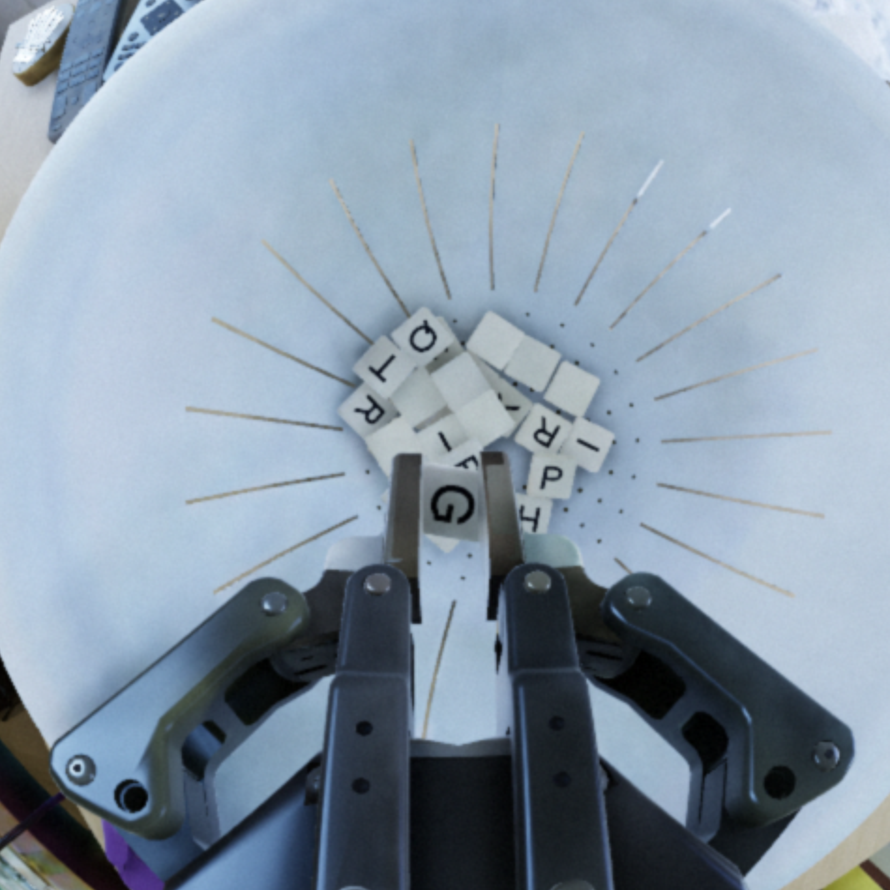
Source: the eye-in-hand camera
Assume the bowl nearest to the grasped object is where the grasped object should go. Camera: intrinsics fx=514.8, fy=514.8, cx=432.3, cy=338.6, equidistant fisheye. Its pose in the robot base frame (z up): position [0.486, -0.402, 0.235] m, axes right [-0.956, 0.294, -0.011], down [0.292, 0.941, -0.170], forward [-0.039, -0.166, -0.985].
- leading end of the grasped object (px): (452, 501)
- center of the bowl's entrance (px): (541, 458)
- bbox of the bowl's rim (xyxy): [181, 122, 829, 772]
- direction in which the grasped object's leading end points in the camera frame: [0.01, 0.13, 0.99]
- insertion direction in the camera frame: [0.01, 0.17, 0.99]
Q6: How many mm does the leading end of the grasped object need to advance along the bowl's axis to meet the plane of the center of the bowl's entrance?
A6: Unclear from nearly end-on: about 0 to 12 mm. A look from the side would help.
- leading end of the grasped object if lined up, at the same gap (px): (541, 458)
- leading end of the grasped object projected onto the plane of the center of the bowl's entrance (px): (452, 500)
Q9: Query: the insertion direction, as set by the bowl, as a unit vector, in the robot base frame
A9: [0.00, 0.00, -1.00]
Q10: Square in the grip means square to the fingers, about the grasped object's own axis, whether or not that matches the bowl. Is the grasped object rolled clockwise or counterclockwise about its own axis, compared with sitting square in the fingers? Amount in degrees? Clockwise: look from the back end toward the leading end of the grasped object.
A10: clockwise, 10.5 degrees
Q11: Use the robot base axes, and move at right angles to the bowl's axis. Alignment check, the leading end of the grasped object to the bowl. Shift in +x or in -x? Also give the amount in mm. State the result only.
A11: -x, 26.8 mm
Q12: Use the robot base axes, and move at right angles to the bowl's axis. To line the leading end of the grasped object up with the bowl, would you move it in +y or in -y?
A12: -y
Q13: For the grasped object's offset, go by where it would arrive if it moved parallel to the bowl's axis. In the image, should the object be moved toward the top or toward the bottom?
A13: Top
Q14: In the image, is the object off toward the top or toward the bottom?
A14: Bottom
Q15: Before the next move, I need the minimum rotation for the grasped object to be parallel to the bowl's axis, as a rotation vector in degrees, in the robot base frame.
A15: [2, -1, 0]
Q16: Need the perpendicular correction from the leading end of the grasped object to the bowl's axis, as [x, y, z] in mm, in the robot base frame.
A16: [-26.8, -3.6, 0.0]
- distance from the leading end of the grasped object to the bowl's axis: 27.0 mm
